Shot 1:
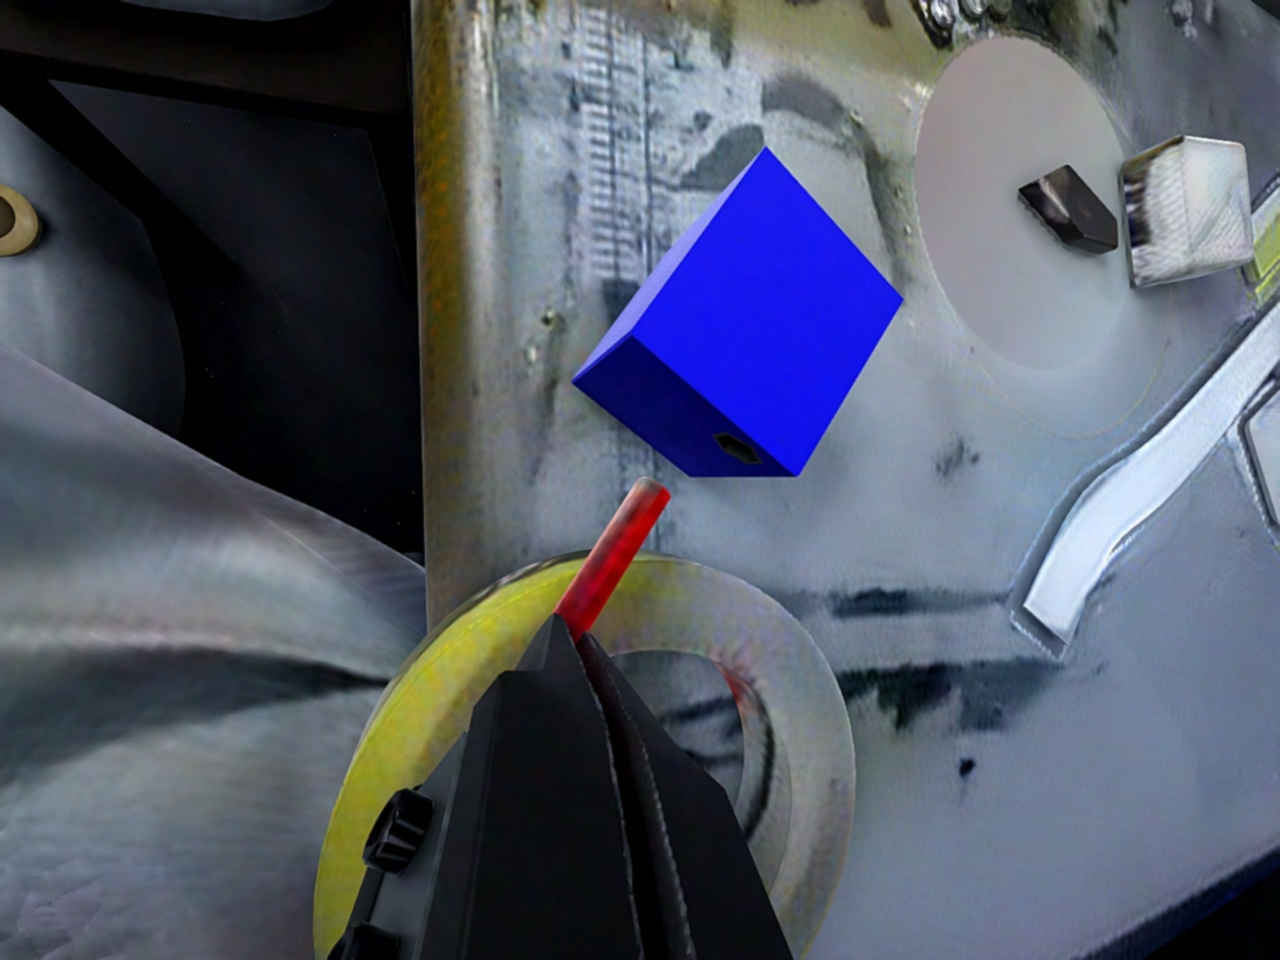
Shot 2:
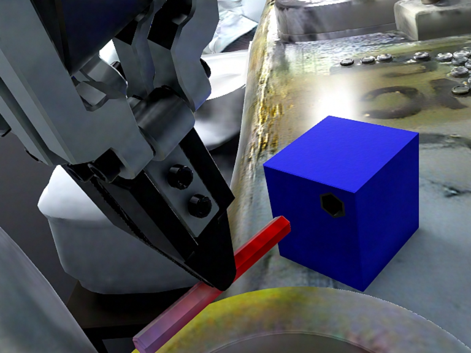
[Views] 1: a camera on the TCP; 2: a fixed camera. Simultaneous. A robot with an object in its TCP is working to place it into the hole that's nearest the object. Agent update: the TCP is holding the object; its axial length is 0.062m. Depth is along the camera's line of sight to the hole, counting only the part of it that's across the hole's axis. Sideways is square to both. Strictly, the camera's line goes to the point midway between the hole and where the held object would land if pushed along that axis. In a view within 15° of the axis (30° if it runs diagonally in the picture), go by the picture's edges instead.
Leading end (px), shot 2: (284, 223)
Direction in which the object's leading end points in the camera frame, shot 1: [0.53, -0.82, 0.21]
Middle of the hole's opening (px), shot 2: (332, 205)
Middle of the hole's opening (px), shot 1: (736, 448)
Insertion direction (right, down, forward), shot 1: [0.55, -0.81, 0.20]
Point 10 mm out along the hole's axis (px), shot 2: (314, 221)
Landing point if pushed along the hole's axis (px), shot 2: (310, 200)
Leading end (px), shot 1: (656, 485)
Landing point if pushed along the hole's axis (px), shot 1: (699, 419)
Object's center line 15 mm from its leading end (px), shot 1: (611, 556)
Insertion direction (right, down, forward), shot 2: [0.67, -0.49, 0.56]
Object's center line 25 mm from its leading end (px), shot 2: (234, 266)

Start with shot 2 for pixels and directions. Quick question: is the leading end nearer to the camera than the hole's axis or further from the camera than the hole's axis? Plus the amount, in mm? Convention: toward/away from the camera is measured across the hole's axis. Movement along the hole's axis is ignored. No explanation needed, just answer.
6.8 mm further

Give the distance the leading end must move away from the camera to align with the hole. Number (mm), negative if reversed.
-6.8

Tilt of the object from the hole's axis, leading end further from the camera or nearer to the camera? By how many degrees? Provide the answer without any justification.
2° further

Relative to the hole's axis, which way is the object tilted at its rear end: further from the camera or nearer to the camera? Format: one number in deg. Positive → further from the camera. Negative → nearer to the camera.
-2
